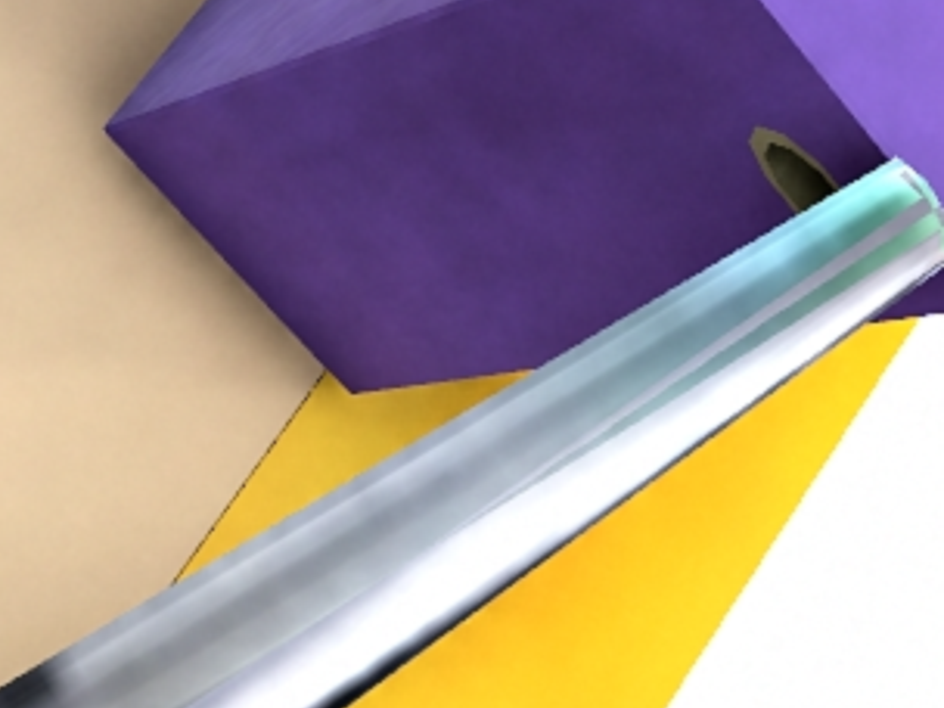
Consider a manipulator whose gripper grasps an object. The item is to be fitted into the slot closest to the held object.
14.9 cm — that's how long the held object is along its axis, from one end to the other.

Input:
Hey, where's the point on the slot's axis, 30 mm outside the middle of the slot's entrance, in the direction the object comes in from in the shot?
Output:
(612, 543)
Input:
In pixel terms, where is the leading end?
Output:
(934, 202)
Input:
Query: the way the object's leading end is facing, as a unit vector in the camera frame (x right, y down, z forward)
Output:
[0.84, -0.55, 0.03]
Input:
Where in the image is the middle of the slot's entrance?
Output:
(823, 208)
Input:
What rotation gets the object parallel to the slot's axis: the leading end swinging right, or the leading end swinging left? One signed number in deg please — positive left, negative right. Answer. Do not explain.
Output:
23.4
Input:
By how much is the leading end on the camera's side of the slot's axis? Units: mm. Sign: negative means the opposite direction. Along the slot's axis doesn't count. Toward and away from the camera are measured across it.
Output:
7
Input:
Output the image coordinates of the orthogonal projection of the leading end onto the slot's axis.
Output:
(816, 219)
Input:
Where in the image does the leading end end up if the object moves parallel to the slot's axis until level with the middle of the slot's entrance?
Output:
(942, 189)
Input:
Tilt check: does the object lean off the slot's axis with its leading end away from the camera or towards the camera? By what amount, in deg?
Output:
12.9° towards
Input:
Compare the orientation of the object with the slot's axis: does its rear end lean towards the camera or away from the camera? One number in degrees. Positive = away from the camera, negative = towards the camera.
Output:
12.9
